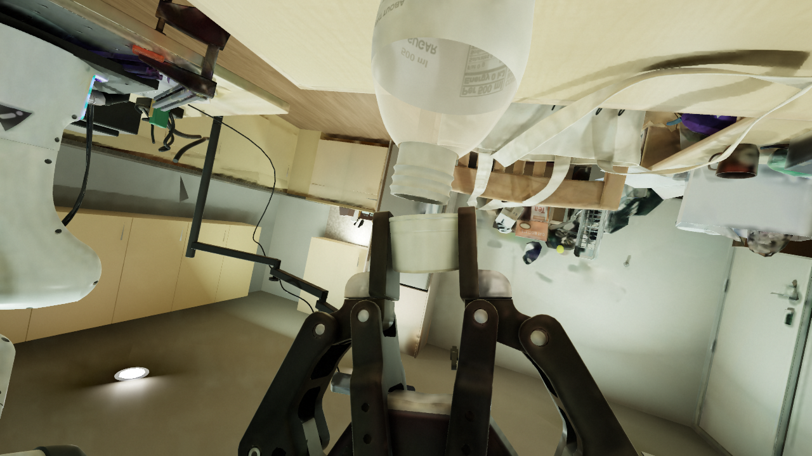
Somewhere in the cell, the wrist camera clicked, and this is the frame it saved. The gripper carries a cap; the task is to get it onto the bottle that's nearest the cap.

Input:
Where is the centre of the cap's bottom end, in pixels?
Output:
[425, 216]

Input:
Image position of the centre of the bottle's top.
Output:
[418, 199]

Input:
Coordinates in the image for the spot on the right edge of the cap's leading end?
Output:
[461, 214]

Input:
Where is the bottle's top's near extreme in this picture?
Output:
[418, 196]

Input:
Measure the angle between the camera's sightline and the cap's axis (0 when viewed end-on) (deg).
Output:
86°

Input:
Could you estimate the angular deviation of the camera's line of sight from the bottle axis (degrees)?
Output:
84°

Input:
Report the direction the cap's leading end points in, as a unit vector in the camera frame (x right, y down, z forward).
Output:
[-0.05, -1.00, 0.03]

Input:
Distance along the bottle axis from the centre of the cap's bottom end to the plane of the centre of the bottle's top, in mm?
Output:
7 mm

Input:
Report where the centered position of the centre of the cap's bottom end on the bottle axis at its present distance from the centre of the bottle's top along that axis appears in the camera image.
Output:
[415, 214]

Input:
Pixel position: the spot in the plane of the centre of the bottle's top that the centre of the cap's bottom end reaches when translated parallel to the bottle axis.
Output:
[428, 201]

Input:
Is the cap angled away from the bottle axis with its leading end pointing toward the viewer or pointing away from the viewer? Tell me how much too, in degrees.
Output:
away, 1°

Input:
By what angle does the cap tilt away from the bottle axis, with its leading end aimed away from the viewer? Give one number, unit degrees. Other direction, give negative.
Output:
1

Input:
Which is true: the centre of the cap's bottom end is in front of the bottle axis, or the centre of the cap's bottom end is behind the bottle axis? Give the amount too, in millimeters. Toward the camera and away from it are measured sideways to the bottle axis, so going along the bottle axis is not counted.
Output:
Can't tell exactly from this view: probably between 7 mm in front and 12 mm behind. A closer look or another angle would help.

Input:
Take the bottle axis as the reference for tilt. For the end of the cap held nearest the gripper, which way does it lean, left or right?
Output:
right

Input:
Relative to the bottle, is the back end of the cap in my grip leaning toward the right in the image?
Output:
Yes
